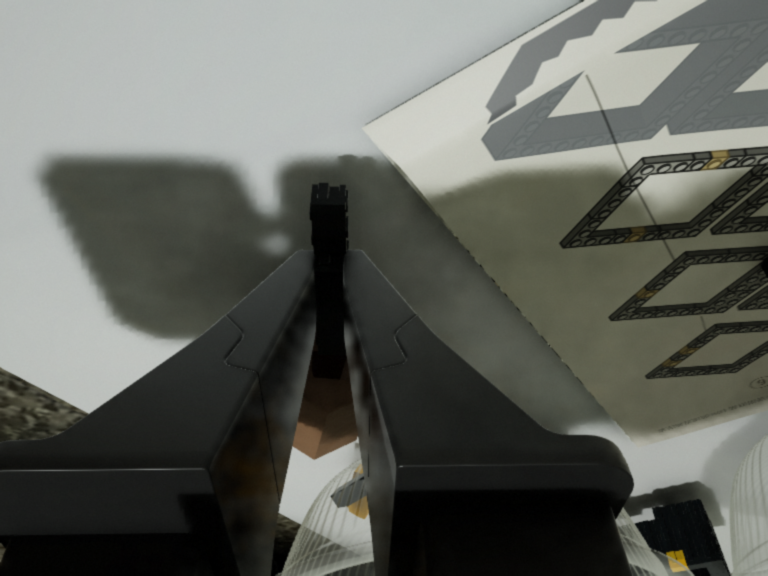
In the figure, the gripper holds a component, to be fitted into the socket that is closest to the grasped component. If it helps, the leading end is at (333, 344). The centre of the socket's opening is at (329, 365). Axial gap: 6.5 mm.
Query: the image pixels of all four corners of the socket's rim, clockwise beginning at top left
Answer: (312, 350), (347, 354), (347, 380), (311, 377)

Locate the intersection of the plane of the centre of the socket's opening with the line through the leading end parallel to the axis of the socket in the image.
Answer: (329, 359)

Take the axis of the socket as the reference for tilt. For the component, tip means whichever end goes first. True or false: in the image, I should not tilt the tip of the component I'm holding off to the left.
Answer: False

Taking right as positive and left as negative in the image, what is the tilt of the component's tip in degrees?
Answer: 11°

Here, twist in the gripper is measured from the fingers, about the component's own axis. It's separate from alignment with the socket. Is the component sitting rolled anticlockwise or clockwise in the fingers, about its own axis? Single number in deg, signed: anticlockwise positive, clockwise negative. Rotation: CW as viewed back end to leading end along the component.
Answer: 0

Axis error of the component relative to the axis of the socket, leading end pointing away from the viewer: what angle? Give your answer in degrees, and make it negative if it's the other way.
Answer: -3

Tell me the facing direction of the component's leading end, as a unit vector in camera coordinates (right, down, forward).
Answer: [-0.03, 0.70, 0.71]

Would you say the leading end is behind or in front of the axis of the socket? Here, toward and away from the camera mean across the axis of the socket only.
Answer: Behind

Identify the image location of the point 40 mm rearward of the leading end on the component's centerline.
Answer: (327, 217)

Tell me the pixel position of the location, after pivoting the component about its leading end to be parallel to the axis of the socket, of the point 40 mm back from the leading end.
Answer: (363, 230)

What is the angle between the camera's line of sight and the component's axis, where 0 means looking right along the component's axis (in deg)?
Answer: 40°
